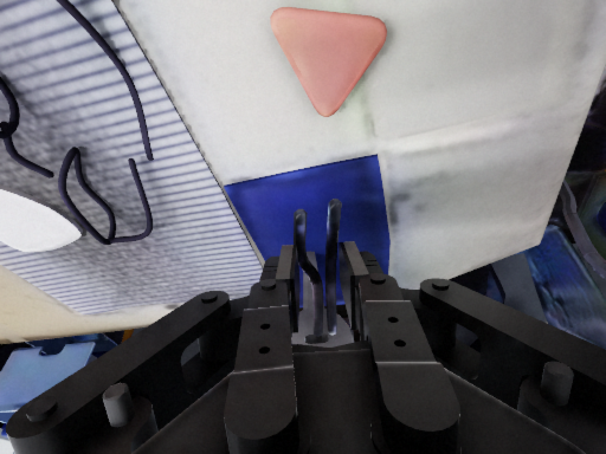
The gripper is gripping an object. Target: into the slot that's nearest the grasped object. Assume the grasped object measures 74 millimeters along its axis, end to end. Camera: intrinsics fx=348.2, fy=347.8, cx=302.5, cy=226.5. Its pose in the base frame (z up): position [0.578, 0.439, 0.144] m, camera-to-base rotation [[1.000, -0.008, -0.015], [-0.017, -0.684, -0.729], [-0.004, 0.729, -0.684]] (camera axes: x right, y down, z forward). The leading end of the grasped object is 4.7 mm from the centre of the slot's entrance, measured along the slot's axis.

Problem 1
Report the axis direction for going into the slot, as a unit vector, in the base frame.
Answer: [0.03, -1.00, 0.00]

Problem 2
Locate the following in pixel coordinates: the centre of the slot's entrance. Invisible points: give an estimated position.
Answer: (316, 338)

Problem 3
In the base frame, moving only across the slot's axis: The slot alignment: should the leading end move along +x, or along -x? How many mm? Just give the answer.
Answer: 4.3 mm -x

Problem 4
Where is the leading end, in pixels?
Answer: (325, 334)

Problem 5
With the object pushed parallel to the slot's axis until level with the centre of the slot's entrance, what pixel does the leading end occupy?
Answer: (325, 338)

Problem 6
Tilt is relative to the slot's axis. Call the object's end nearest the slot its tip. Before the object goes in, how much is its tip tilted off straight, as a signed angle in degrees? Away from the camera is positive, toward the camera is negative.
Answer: -20.4°

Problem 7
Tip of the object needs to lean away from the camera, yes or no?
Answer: Yes

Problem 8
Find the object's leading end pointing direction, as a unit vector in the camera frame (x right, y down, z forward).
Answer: [0.03, 0.90, 0.45]

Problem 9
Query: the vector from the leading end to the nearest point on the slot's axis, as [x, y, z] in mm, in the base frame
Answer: [-4.3, -0.1, -0.1]

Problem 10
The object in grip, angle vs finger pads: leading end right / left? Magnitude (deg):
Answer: 2.1° left

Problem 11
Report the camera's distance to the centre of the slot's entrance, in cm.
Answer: 19.1 cm

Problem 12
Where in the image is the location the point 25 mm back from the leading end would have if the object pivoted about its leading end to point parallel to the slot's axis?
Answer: (325, 309)
